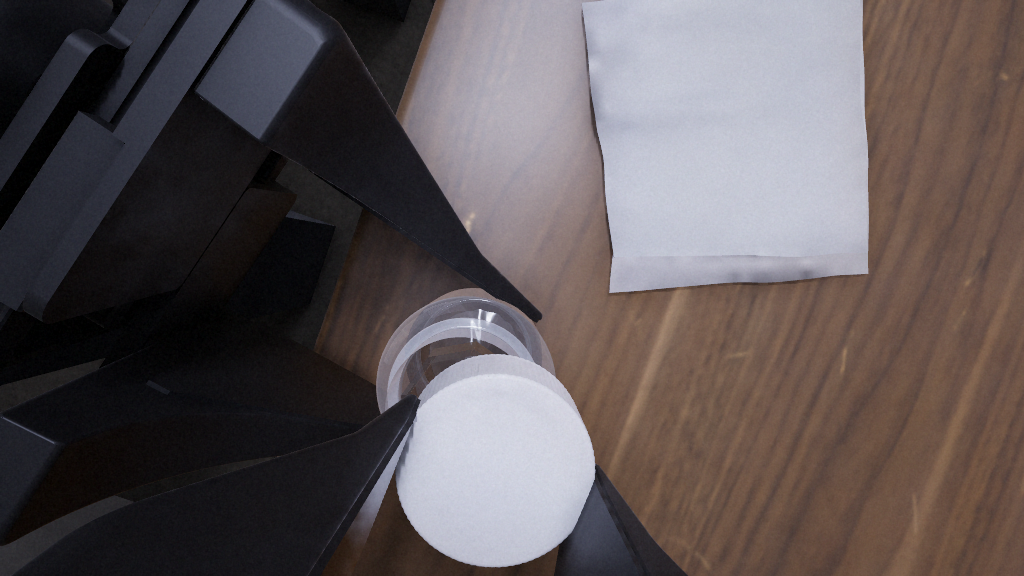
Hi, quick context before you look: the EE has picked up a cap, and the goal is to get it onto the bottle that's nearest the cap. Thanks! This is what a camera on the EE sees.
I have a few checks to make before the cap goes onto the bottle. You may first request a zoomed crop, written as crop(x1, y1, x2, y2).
crop(340, 296, 620, 576)
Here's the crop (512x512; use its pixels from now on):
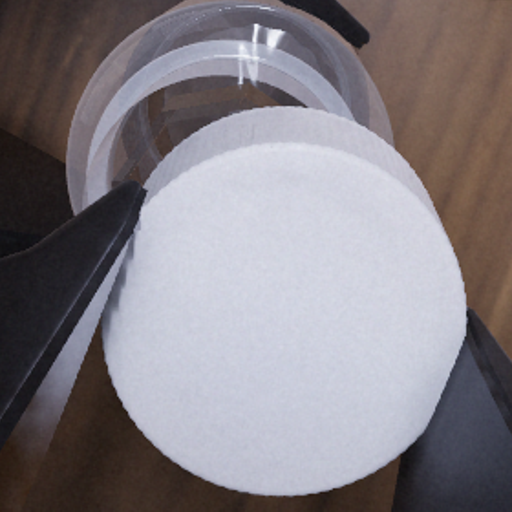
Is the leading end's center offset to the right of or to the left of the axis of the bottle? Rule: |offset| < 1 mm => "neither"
Right
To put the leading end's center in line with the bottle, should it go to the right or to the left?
Left
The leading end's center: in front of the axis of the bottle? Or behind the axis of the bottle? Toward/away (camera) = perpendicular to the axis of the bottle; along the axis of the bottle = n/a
Behind
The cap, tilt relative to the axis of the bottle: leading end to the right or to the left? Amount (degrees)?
Left, 0.8 degrees
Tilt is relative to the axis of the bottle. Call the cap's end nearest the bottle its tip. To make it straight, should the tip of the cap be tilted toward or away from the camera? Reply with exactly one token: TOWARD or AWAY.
AWAY
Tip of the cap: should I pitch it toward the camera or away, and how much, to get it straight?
Away, 2.6°
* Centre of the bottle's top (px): (221, 206)
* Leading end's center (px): (283, 263)
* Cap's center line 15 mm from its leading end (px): (284, 313)
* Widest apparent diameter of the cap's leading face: 321 px
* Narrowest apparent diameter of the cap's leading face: 309 px
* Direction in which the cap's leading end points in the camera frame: [-0.03, -0.10, 0.99]
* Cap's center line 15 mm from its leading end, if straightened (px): (283, 306)
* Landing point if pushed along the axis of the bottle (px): (283, 254)
